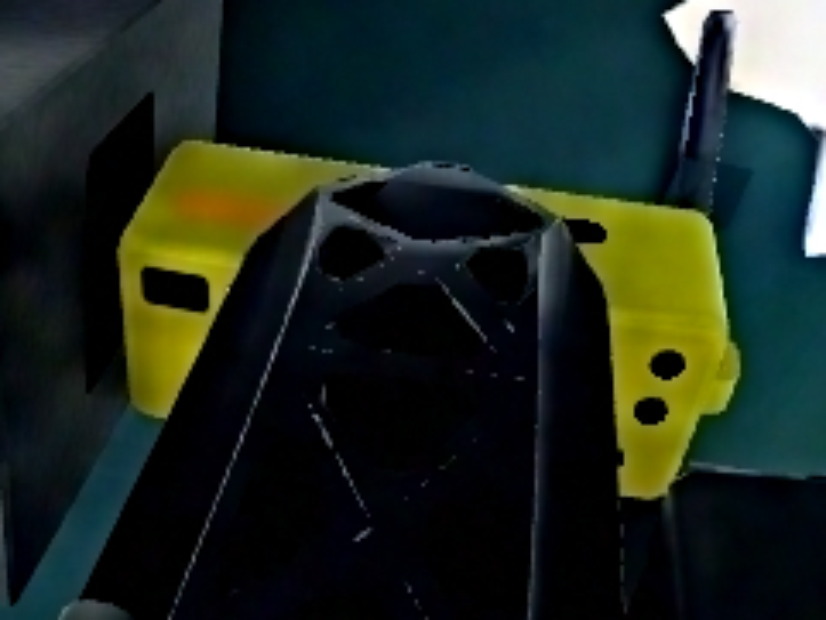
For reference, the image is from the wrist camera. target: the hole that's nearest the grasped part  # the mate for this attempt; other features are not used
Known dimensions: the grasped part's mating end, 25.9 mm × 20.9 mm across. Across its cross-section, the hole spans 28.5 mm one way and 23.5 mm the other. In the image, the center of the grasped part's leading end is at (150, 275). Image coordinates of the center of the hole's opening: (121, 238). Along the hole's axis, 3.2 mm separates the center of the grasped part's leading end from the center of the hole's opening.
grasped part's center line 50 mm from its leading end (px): (599, 347)
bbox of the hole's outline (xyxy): [85, 85, 156, 401]
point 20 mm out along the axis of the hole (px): (299, 267)

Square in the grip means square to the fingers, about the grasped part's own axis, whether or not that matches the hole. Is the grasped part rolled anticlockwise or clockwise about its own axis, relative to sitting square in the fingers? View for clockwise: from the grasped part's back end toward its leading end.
anticlockwise

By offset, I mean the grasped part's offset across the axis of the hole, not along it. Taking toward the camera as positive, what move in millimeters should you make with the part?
2.9 mm

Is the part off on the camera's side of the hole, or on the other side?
the other side

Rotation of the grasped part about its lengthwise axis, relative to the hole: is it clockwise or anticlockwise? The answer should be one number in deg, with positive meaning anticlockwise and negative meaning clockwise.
11
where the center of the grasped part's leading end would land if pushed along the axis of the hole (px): (122, 270)

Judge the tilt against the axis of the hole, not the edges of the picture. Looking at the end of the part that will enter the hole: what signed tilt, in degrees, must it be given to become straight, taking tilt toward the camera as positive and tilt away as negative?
2°

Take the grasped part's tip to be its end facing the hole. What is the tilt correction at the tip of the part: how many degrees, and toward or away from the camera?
2° toward the camera
